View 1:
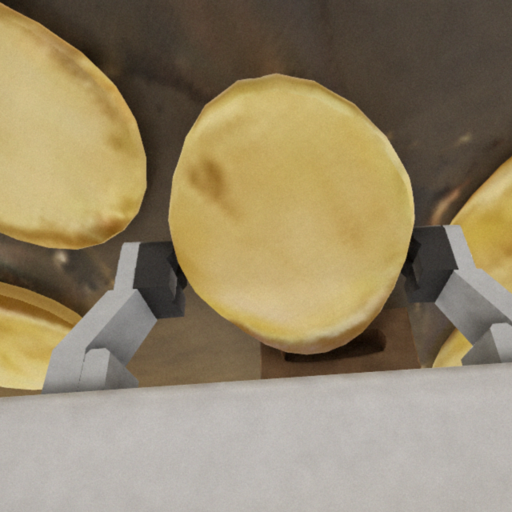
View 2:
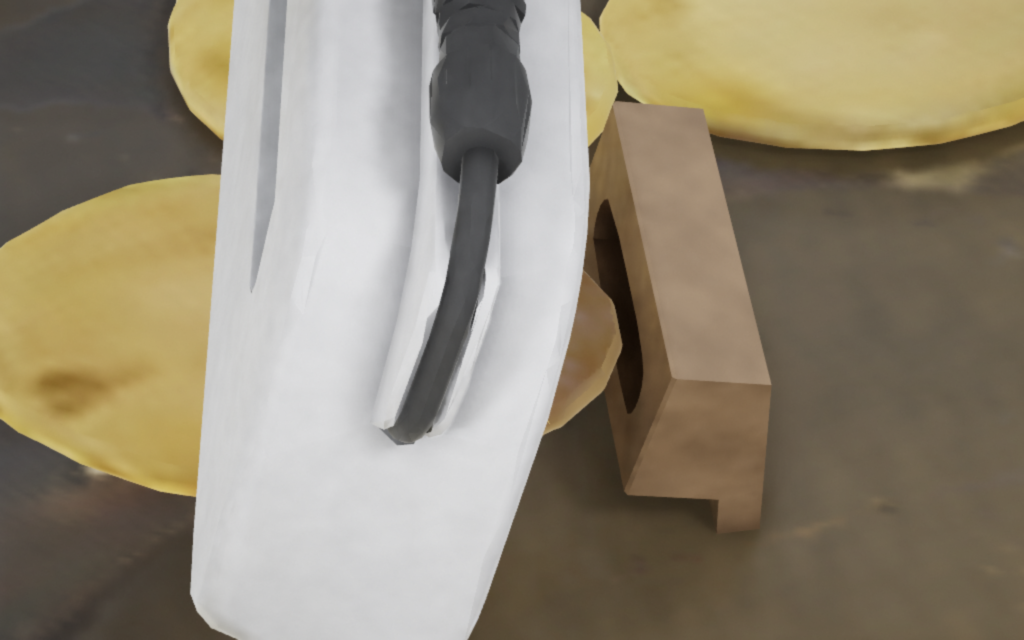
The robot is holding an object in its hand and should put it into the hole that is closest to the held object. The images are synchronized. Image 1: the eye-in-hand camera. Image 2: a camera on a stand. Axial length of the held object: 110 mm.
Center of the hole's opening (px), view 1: [332, 345]
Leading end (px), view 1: [315, 347]
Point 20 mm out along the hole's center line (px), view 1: [330, 323]
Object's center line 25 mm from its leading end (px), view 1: [309, 314]
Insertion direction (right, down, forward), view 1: [0.12, 0.53, 0.84]
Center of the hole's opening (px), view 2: [618, 301]
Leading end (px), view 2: [618, 329]
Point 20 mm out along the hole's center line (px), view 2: [503, 294]
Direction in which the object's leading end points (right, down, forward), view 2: [0.98, 0.01, 0.19]
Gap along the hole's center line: 1.3 mm
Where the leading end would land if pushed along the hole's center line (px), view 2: [625, 330]
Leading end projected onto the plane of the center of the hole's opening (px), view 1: [315, 349]
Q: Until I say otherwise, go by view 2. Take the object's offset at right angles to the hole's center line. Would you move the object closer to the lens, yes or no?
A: No
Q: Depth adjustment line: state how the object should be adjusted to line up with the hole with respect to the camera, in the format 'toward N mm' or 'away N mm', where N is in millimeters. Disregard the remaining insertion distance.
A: away 5.4 mm
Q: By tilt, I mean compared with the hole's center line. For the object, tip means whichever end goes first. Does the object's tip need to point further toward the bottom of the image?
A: Yes
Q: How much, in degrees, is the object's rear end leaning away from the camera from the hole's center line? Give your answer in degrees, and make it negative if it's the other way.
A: 3.9
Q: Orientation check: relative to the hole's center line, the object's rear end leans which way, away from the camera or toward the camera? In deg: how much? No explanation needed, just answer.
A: 3.9° away
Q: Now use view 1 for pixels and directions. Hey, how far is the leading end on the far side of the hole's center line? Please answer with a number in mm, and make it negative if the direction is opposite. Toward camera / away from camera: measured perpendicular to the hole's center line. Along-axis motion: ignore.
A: -0.4
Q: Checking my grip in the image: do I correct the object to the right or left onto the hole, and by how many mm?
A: Right, 7.1 mm
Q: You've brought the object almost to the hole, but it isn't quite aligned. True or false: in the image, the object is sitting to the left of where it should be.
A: True
